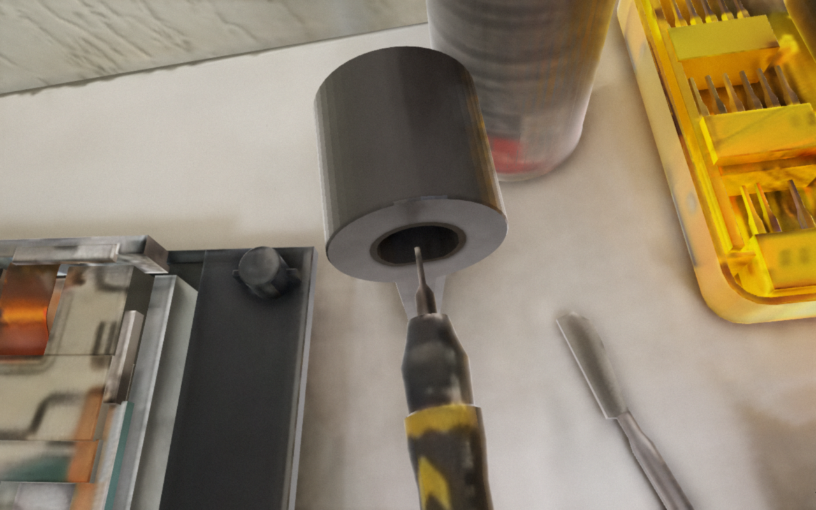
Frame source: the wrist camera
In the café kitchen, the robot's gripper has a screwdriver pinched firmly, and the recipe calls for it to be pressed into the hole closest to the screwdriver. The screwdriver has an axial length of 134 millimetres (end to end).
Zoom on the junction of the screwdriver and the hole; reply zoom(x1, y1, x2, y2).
zoom(300, 170, 610, 480)
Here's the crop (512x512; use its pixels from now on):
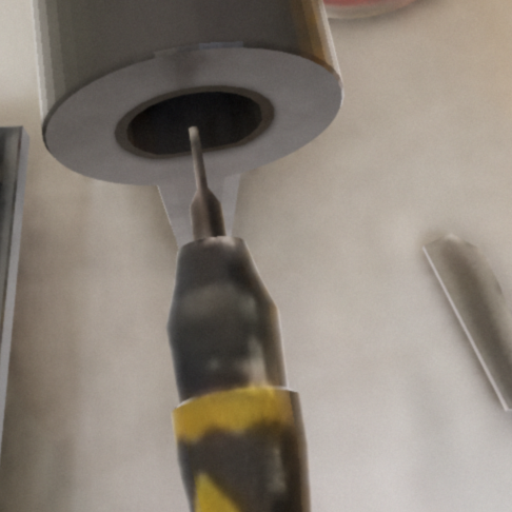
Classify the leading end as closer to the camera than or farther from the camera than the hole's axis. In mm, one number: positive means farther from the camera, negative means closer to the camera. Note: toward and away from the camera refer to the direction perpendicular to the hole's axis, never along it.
-2.3
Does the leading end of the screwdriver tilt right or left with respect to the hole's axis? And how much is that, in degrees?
Right, 1°
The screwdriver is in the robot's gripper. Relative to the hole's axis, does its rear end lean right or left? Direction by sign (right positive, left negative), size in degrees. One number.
-1
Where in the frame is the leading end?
(193, 128)
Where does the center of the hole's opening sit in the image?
(194, 125)
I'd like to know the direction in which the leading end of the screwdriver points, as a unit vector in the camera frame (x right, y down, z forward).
[-0.13, -0.90, 0.42]
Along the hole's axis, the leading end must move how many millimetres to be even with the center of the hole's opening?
1.5 mm
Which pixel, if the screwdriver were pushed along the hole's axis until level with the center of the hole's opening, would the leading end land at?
(191, 118)
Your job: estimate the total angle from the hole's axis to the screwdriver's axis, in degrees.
1°
